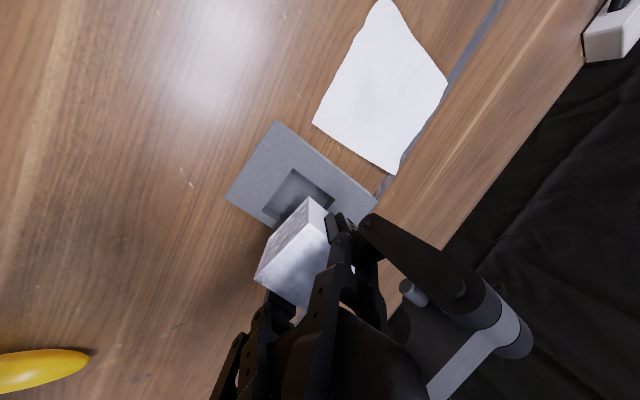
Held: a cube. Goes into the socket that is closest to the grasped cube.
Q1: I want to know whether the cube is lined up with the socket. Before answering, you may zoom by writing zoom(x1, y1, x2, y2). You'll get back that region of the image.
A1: zoom(220, 140, 390, 310)
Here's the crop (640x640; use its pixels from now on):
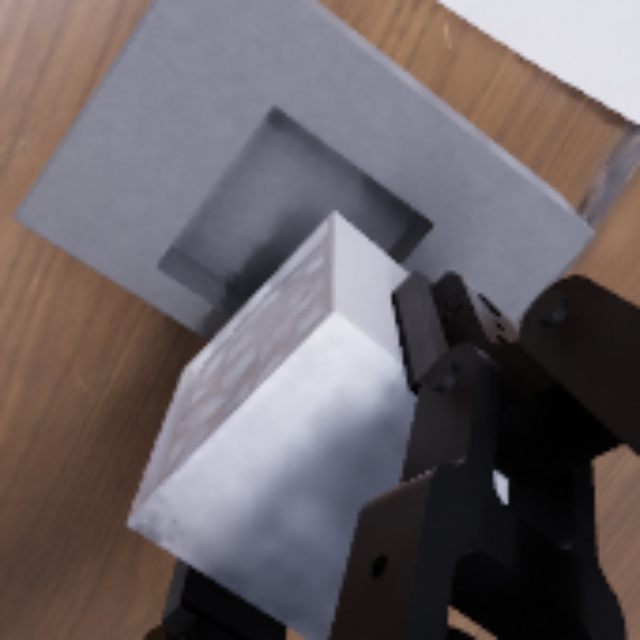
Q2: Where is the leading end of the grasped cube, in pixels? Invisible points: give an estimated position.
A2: x=339, y=357
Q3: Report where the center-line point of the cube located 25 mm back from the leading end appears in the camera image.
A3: x=340, y=419
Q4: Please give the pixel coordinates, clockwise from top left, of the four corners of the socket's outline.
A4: x=273, y=105, x=435, y=224, x=313, y=368, x=154, y=267
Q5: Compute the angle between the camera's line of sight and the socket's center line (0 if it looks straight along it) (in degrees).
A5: 22.3°
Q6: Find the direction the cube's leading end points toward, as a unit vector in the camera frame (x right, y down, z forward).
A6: [-0.06, -0.33, 0.94]
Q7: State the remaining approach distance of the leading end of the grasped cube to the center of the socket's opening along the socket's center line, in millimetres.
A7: Can't tell exactly from this far: probably 26 to 47 mm. A closer look would settle it.
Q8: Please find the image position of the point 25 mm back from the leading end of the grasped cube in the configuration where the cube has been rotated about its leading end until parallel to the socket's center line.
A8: x=338, y=420
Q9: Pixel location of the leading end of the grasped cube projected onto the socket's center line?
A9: x=286, y=296
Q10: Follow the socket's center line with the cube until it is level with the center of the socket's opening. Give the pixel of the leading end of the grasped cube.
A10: x=339, y=300
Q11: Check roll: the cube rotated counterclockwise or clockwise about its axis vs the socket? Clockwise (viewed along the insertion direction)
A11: clockwise
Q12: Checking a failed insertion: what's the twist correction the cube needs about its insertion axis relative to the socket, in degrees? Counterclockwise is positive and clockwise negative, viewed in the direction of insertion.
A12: 5.0°
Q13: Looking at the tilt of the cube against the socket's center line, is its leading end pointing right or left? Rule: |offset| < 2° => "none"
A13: none
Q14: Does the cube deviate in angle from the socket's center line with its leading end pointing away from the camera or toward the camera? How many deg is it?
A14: away, 1.0°
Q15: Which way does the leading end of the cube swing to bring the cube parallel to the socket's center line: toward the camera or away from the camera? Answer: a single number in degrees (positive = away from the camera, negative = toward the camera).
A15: -1.0
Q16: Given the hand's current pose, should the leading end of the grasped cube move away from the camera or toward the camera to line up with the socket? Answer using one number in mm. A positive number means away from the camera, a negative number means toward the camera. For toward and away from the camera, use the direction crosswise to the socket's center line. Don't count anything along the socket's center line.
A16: -15.3
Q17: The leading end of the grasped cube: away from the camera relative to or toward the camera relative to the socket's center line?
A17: away
